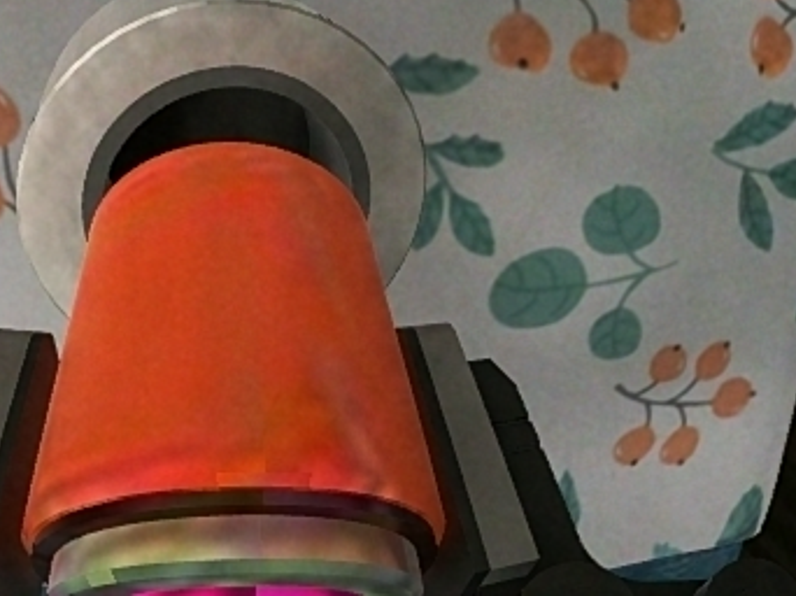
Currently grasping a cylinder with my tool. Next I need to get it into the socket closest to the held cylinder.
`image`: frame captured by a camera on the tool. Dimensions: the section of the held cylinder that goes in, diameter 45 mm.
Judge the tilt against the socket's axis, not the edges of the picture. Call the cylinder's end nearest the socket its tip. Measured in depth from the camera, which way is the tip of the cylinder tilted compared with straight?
Toward the camera
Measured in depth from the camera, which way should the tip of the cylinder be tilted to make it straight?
Away from the camera
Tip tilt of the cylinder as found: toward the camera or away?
As found, the tip is tilted 11° toward the camera.
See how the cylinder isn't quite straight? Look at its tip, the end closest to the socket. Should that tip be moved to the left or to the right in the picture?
Left
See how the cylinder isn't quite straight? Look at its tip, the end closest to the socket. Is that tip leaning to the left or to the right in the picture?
Right
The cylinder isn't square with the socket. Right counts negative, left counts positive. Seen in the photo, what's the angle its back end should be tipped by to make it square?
-11°
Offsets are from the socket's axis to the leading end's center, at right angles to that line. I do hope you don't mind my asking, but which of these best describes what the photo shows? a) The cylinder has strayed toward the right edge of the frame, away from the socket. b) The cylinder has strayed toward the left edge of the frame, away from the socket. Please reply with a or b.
b
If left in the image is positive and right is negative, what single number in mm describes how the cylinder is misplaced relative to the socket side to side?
+3 mm
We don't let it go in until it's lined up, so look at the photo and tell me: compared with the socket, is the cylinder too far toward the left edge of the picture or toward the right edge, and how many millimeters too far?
Toward the left edge, 3 mm
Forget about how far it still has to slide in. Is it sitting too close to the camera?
Yes
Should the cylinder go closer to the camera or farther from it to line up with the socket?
Farther
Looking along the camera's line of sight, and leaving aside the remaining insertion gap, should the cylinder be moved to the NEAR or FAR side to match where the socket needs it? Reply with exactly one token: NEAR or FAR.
FAR
